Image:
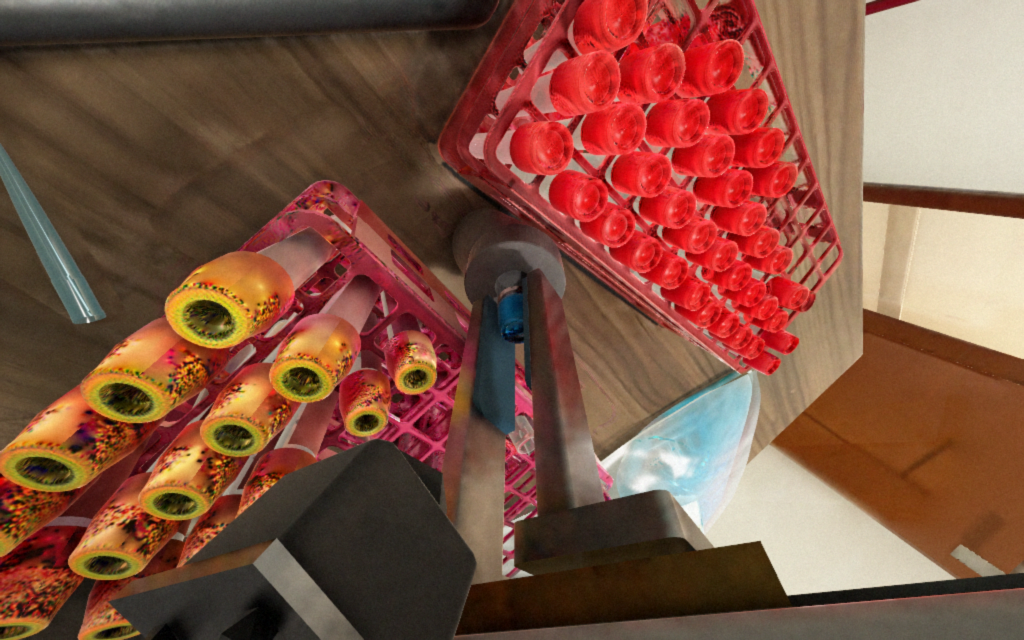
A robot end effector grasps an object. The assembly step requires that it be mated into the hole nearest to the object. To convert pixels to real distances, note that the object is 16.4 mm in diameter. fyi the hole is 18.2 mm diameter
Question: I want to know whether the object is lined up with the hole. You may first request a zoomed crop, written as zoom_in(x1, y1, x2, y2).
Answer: zoom_in(440, 230, 570, 360)
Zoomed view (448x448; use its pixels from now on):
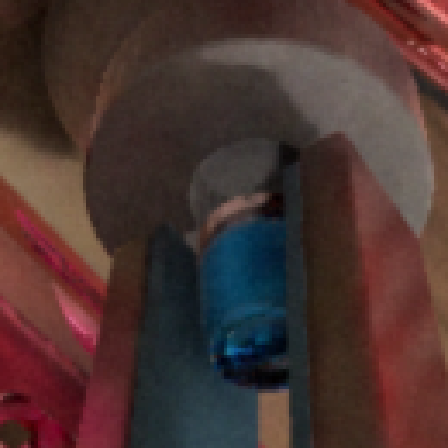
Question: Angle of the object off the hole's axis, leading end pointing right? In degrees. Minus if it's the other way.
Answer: -2
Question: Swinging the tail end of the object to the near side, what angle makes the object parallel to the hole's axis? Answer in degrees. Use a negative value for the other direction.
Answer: 3
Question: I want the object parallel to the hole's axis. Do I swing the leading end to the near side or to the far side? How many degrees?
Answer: 3° to the far side
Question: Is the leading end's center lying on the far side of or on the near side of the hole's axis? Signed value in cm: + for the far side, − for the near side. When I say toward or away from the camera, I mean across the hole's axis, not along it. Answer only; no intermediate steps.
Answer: -0.18
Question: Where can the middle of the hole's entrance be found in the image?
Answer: (258, 197)
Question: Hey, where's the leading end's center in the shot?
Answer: (264, 243)
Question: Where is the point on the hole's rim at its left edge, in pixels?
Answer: (188, 198)
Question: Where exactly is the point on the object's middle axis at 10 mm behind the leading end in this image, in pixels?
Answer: (268, 298)
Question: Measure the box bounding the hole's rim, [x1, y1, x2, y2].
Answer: [188, 138, 327, 252]
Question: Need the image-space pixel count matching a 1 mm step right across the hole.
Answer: 7.6
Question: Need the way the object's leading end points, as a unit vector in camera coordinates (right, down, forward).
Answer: [-0.03, -0.69, 0.72]
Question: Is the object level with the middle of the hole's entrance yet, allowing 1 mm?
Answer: no
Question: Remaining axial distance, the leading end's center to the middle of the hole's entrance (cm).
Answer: 1.21 cm
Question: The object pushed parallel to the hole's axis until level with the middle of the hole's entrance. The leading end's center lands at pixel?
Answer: (264, 186)
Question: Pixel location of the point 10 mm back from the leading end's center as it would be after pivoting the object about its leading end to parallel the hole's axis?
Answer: (265, 295)
